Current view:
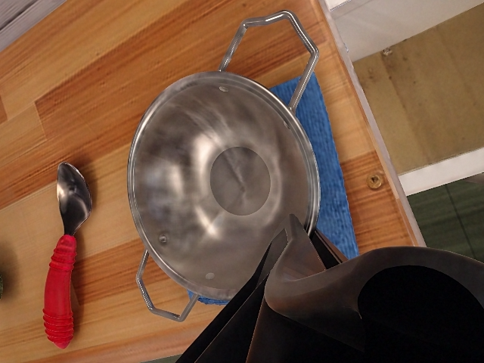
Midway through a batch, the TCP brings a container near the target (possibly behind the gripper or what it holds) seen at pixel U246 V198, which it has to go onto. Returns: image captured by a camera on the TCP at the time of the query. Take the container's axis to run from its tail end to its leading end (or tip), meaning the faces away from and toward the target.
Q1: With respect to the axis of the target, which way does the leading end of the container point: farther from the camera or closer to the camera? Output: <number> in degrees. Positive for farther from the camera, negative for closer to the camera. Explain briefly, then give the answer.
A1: If it were straight, the container would be seen about 20° from end-on
It's seen about 30° from end-on
Its tail end leans 30 - 20 = 10° farther from the camera, so its leading end points closer to the camera
Answer: -10
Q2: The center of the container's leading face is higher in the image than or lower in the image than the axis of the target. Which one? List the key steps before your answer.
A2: Leading end at [239, 181], target at [246, 198]
Gap along the axis ≈ 13.5 mm
Pushed straight on, it lands at [247, 179]
Its miss has a component of 17.5 px up in the image
Scale that way ≈ 1.82 px/mm
Offset = 17.5 / 1.82 = 9.6 mm
Answer: higher
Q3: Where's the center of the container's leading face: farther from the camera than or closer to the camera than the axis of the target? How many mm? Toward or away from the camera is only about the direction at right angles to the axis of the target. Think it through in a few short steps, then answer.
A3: Leading end at [239, 181], target at [246, 198]
Gap along the axis ≈ 13.5 mm
Pushed straight on, it lands at [247, 179]
Its miss has a component of 6.2 px closer to the camera
Scale that way ≈ 1.72 px/mm
Offset = 6.2 / 1.72 = 3.6 mm
Answer: closer, 3.6 mm
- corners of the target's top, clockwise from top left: [146, 129], [316, 68], [371, 282], [188, 304]
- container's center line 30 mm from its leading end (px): [204, 189]
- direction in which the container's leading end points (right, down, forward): [0.48, -0.11, 0.87]
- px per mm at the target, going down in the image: 1.8
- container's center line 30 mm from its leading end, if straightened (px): [214, 186]
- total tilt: 9°
